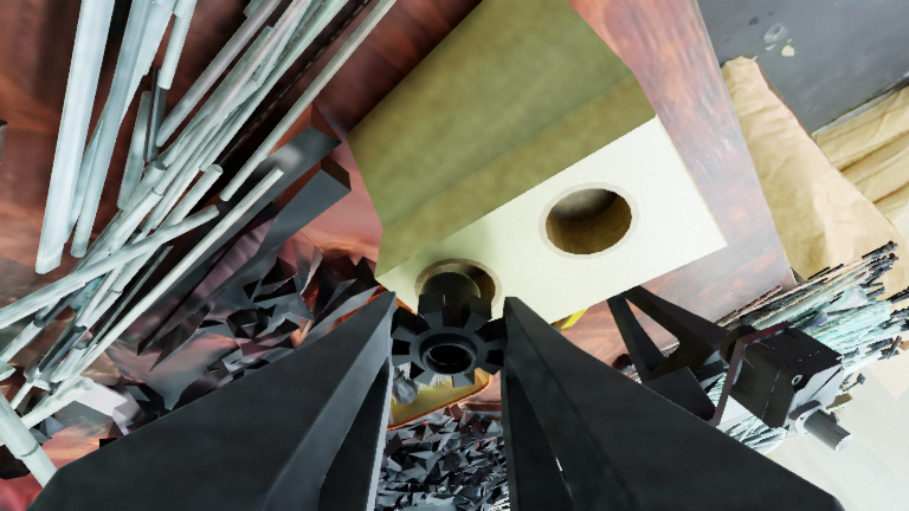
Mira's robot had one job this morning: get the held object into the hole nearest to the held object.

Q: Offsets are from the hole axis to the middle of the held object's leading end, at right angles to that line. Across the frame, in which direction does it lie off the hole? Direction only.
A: left
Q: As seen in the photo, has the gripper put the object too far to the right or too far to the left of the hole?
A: It has put it too far to the left.
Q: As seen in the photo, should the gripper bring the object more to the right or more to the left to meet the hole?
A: It should bring it more to the right.
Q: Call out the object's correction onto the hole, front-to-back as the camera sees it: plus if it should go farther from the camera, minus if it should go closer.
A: +2.4 mm
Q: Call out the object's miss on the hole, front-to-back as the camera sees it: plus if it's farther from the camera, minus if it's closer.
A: -2.4 mm
